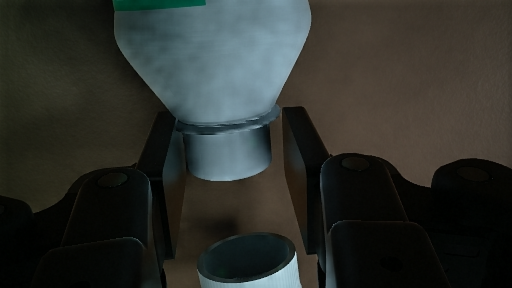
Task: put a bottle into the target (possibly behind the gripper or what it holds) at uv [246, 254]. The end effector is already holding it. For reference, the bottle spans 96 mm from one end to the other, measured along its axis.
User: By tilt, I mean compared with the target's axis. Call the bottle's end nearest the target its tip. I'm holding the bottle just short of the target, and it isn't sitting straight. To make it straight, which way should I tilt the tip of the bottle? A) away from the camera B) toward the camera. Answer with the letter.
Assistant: B
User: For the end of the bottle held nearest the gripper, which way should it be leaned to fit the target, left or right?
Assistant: left
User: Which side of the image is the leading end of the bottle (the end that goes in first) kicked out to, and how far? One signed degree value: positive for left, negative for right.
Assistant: 3°
